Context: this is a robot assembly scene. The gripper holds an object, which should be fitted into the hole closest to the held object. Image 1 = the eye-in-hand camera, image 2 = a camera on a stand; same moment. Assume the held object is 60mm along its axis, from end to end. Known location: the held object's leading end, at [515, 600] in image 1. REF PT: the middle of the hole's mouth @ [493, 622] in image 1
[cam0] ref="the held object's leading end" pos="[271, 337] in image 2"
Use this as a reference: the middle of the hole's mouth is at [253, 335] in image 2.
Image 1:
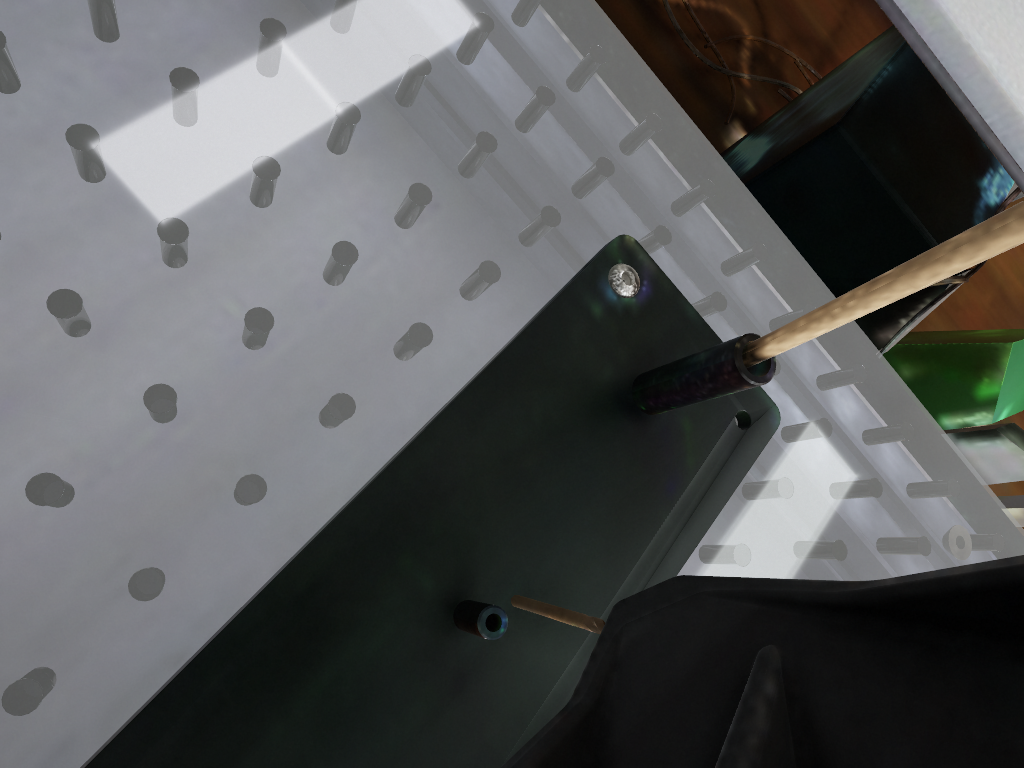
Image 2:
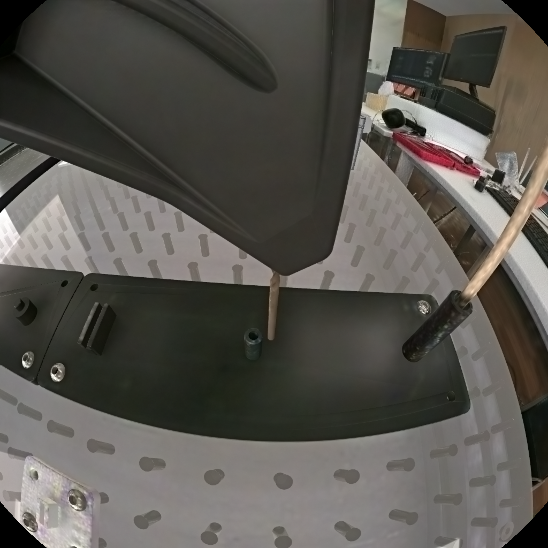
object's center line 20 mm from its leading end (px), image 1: [563, 615]
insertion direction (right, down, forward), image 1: [-0.40, 0.20, 0.89]
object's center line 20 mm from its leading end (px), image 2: [273, 305]
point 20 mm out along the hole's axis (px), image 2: [253, 301]
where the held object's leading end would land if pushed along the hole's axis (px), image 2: [270, 338]
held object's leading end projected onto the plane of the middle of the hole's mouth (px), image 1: [515, 600]
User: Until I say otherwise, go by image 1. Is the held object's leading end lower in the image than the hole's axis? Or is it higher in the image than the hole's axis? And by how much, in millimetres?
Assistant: 5 mm higher
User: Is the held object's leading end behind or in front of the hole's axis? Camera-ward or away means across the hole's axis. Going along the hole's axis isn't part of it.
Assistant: behind
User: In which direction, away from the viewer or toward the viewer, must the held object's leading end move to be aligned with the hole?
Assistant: toward
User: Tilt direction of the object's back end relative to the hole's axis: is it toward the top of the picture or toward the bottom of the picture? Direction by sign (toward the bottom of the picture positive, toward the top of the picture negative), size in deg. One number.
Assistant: 3
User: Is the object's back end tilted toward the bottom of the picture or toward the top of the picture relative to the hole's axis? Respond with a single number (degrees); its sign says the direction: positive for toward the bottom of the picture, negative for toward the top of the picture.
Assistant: 3
